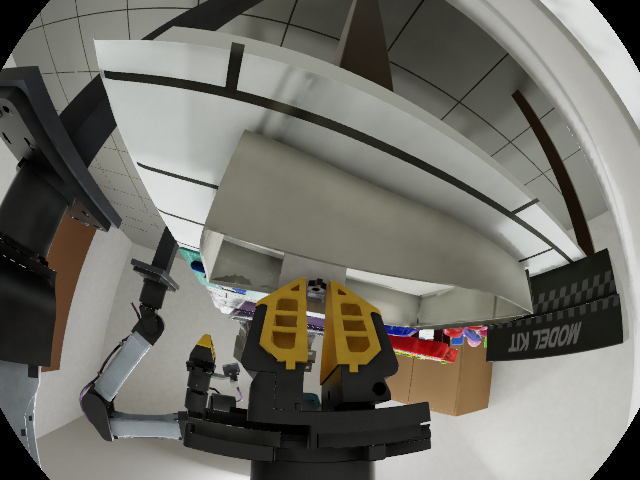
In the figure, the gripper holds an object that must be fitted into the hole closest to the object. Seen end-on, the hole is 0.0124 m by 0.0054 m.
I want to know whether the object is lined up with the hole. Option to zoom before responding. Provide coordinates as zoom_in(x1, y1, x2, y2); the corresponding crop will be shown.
zoom_in(270, 230, 370, 330)
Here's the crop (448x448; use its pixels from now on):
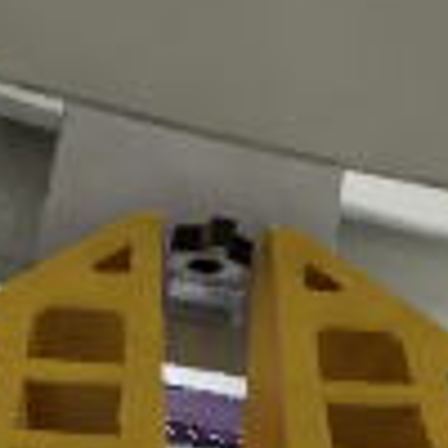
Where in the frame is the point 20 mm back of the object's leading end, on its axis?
(217, 239)
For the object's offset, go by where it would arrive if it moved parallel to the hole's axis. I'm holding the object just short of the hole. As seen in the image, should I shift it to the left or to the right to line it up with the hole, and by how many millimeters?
To the right, 3.4 mm
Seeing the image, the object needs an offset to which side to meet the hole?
The right
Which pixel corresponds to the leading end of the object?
(194, 270)
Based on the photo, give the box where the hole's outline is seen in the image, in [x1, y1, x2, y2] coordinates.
[165, 278, 248, 326]
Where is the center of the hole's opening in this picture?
(207, 302)
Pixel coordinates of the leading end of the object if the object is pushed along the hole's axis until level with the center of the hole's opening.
(185, 281)
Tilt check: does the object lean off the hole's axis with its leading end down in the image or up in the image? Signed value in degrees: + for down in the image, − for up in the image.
0.6
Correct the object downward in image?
Yes
